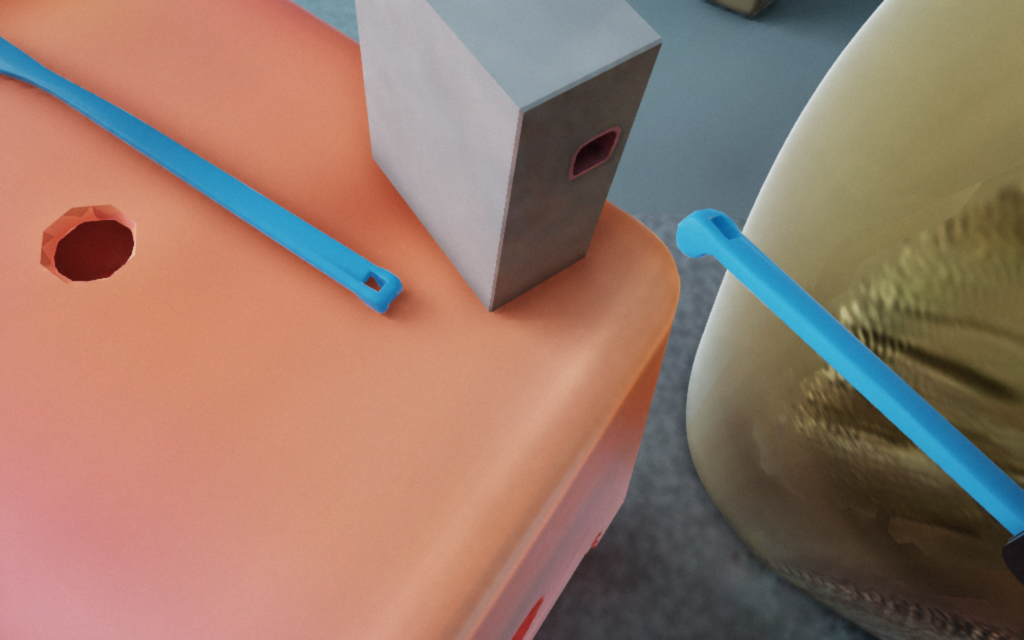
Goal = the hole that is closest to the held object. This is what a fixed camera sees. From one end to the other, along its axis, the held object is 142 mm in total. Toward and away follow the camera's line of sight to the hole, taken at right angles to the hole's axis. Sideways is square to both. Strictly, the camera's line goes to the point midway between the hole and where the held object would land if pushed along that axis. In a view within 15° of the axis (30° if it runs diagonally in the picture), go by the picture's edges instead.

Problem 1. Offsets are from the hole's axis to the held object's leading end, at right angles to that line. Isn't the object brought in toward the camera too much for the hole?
Yes
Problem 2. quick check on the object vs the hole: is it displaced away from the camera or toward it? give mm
toward the camera, 10.6 mm
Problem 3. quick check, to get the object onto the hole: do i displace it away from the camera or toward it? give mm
away from the camera, 10.6 mm
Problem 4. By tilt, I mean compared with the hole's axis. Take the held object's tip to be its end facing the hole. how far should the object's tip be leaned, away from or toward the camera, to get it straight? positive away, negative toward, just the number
-7.2°
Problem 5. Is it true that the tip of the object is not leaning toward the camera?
Yes
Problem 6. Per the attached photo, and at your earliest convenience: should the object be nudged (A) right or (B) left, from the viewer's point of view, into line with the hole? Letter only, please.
B
